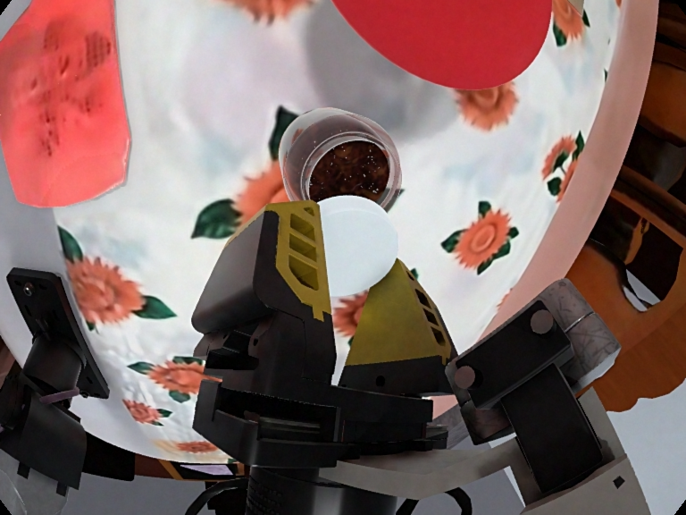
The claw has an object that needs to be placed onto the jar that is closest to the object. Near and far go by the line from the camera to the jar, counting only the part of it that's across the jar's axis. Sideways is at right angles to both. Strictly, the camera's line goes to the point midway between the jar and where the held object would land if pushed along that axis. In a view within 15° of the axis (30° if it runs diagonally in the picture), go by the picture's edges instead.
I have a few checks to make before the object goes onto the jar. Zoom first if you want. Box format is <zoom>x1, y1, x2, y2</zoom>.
<zoom>210, 70, 480, 340</zoom>
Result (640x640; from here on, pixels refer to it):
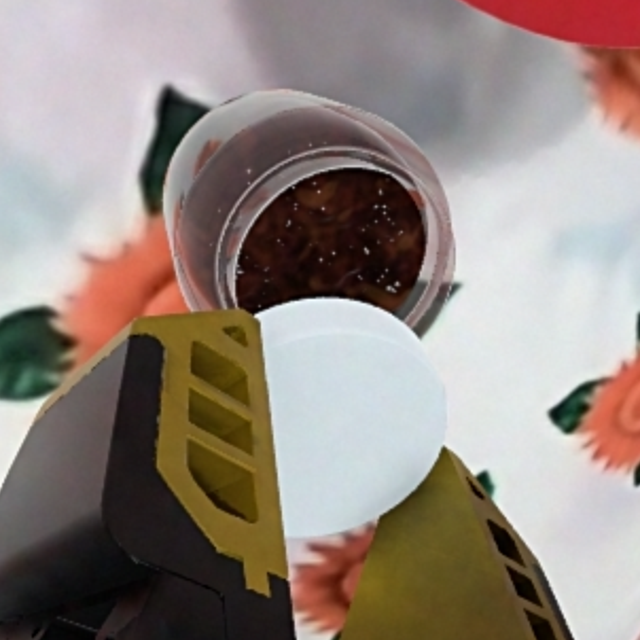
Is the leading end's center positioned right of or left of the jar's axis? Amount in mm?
22.2 mm left
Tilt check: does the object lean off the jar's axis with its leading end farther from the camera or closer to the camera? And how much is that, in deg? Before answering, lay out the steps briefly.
Leading end at (311, 413)
10 mm back along its center line: (321, 442)
If it were straight, that would be at (325, 438)
The difference has a component of 1.1 px farther from the camera
At about 3.78 px/mm, that's 1.1 / 3.78 = 0.3 mm
Its rear end leans asin(0.3 / 10) = 2° that way, so its leading end points closer to the camera
Answer: 2° closer
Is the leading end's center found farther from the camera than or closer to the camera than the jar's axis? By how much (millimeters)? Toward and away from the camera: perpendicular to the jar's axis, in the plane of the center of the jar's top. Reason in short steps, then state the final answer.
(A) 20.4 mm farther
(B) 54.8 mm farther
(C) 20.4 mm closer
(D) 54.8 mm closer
Leading end at (311, 413), jar at (346, 277)
Gap along the axis ≈ 5.4 mm
Pushed straight on, it lands at (305, 400)
Its miss has a component of 80.3 px farther from the camera
Scale that way ≈ 3.94 px/mm
Offset = 80.3 / 3.94 = 20.4 mm
Answer: A
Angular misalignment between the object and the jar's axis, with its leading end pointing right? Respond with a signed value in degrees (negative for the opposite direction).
+6
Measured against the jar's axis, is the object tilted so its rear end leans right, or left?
left
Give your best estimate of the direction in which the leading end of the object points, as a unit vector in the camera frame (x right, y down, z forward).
[-0.20, -0.63, 0.75]
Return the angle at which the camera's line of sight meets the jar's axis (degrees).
29
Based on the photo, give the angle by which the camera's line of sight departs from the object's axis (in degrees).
39
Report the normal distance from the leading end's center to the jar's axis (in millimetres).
30.1
